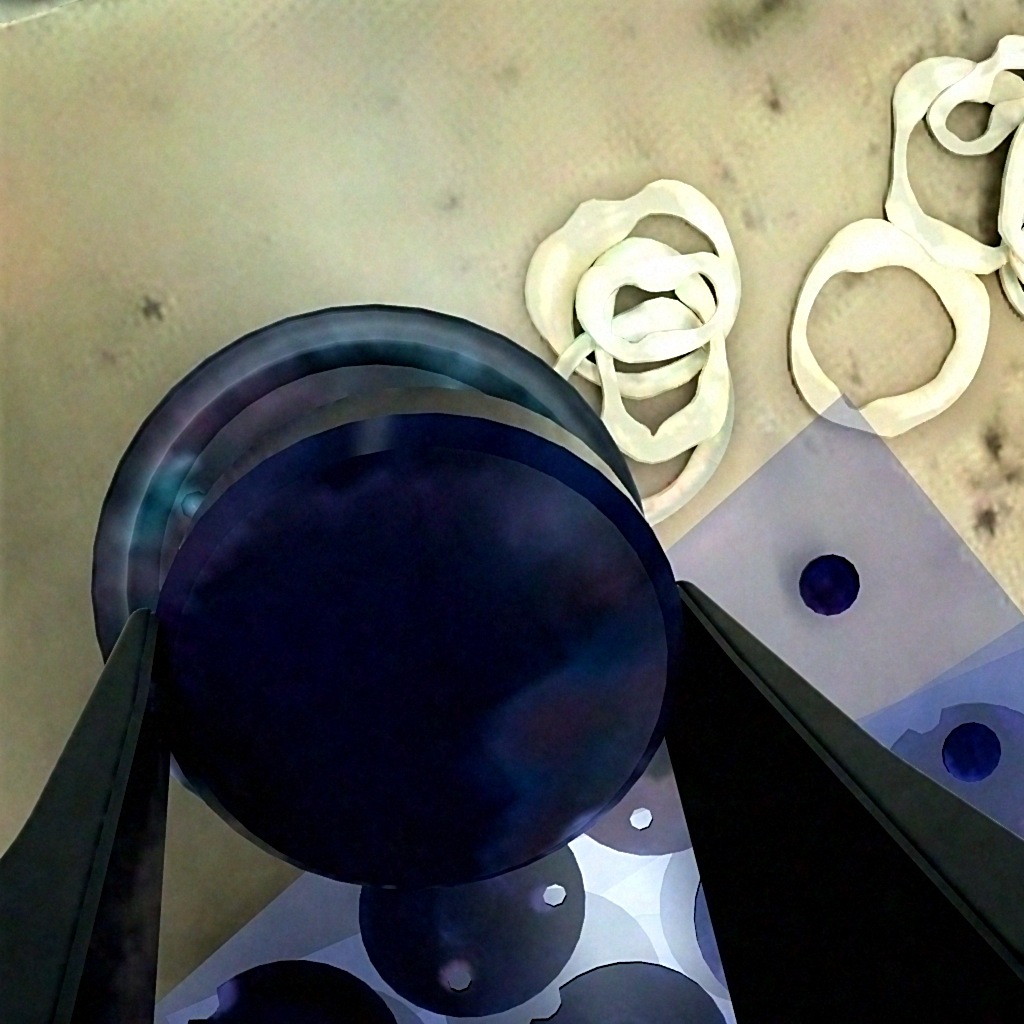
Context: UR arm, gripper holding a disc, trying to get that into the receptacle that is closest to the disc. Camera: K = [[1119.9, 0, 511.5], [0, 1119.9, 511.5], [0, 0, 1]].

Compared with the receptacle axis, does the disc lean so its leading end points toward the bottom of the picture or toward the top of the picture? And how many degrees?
Up, 16°

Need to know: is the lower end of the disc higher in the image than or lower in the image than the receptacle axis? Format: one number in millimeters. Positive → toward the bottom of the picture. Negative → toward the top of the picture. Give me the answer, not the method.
3.1

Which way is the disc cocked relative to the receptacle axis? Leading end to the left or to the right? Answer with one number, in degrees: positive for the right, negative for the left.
0
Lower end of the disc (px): (421, 626)
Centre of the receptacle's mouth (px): (380, 587)
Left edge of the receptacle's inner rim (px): (128, 591)
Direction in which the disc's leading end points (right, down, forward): [-0.11, -0.35, 0.93]
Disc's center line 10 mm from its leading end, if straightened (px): (424, 642)
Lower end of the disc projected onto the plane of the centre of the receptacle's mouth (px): (417, 610)
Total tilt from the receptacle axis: 16°
